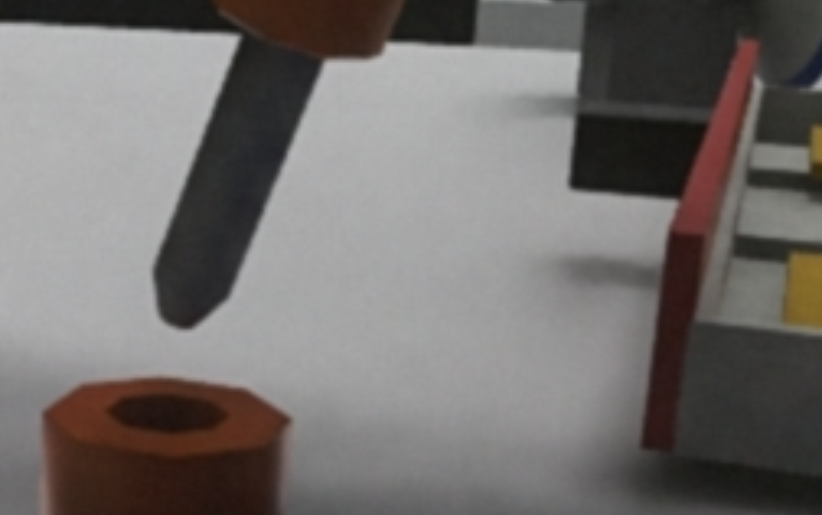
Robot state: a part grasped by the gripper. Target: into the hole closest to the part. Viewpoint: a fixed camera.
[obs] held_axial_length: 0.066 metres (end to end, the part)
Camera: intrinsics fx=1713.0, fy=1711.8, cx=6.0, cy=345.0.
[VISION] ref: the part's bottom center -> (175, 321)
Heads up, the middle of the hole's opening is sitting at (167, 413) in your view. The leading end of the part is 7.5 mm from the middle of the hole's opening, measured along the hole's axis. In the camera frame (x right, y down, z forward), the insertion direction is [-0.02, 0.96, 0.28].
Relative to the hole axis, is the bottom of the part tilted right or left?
left
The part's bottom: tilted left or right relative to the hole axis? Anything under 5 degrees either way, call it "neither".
left
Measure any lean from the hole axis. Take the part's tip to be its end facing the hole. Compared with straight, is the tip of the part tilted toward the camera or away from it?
The tip is tilted 10° away from the camera.
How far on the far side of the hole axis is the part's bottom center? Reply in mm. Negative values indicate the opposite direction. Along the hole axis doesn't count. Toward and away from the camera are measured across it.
2.9
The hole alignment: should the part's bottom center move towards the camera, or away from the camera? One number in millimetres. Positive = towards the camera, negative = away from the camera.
2.9
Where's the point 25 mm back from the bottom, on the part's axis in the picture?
(279, 57)
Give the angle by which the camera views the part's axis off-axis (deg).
66 degrees
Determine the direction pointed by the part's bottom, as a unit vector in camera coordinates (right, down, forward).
[-0.29, 0.84, 0.45]
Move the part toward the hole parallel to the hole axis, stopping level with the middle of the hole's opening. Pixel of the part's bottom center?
(172, 402)
